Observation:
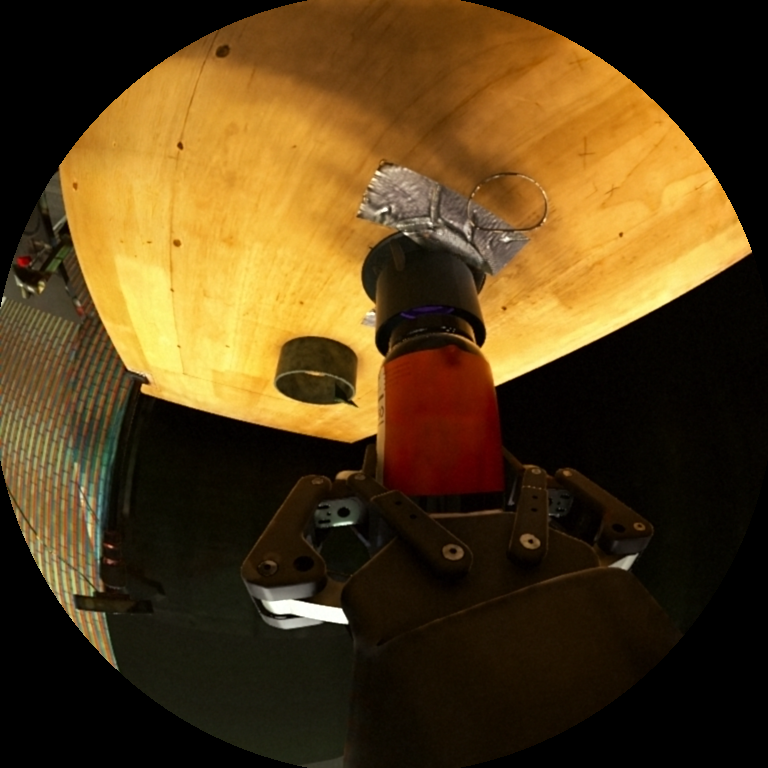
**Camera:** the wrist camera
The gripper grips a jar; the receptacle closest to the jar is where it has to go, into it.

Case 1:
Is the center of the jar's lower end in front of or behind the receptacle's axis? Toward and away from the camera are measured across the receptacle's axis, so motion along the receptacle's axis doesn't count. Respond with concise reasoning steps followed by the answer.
Leading end at (431, 339), receptacle at (431, 342)
Gap along the axis ≈ 3.9 mm
Pushed straight in, it lands at (431, 334)
Its miss has a component of 8.0 px toward the viewer
Scale that way ≈ 0.82 px/mm
Offset = 8.0 / 0.82 = 9.8 mm
Answer: In front

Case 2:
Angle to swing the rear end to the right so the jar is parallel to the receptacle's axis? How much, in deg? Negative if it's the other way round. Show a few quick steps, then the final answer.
Leading end at (431, 339)
50 mm back along its center line: (436, 410)
If it were straight, that would be at (437, 410)
The difference has a component of 0.7 px to the left
At about 1.69 px/mm, that's 0.7 / 1.69 = 0.4 mm
Its rear end leans asin(0.4 / 50) = 0° that way
Answer: 0
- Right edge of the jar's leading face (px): (473, 336)
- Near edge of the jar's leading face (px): (429, 312)
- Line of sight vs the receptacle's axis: 56°
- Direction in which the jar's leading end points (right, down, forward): [0.02, -0.91, 0.41]
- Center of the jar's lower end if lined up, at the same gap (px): (431, 347)
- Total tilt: 1°
